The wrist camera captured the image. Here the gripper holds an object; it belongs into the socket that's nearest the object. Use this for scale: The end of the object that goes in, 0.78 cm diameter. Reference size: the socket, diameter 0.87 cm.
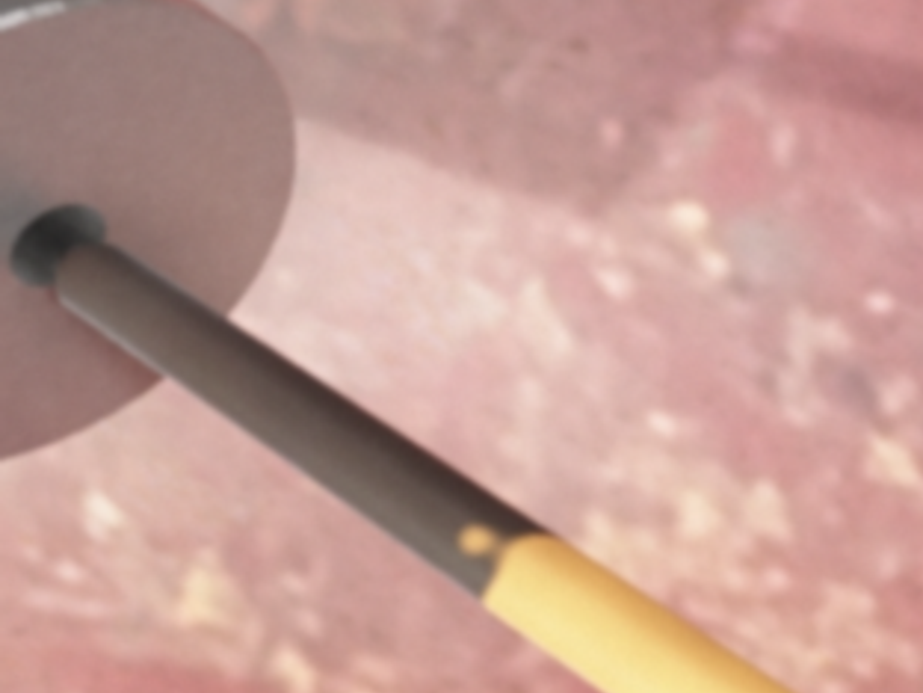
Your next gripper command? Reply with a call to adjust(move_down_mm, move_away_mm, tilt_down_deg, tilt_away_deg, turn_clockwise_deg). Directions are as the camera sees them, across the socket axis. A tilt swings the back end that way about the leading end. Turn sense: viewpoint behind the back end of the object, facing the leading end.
adjust(-0.4, -1.7, 0, 7, 0)
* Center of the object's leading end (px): (78, 264)
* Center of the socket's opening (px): (59, 245)
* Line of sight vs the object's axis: 48°
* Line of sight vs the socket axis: 54°
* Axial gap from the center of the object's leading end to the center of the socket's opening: 1 mm
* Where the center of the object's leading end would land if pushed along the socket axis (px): (67, 257)
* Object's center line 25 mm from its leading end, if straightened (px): (311, 423)
